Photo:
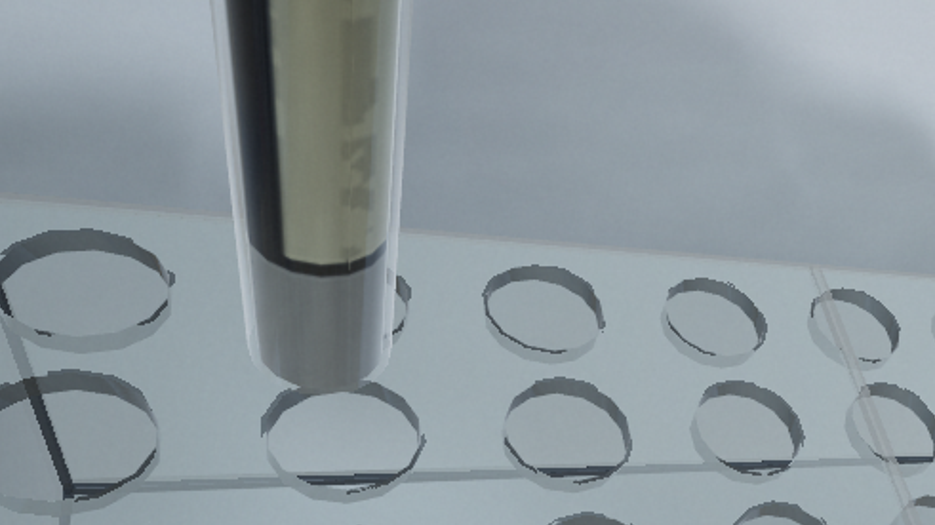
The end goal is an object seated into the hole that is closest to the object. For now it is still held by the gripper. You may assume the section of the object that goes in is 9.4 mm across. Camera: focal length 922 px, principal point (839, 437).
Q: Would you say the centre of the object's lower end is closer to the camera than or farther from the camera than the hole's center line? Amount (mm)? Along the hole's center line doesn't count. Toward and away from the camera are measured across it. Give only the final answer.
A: 0.6 mm farther
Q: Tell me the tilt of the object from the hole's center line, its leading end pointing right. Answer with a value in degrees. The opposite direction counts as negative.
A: 0
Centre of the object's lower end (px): (321, 346)
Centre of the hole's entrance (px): (345, 432)
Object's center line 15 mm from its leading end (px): (318, 195)
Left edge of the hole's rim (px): (264, 432)
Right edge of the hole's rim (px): (421, 431)
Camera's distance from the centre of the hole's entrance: 8.9 cm
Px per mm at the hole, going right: 13.3
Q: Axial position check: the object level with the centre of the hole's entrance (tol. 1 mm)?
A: No
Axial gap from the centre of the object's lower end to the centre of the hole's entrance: 10.6 mm
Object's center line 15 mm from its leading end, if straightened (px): (317, 196)
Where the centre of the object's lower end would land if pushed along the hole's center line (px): (324, 426)
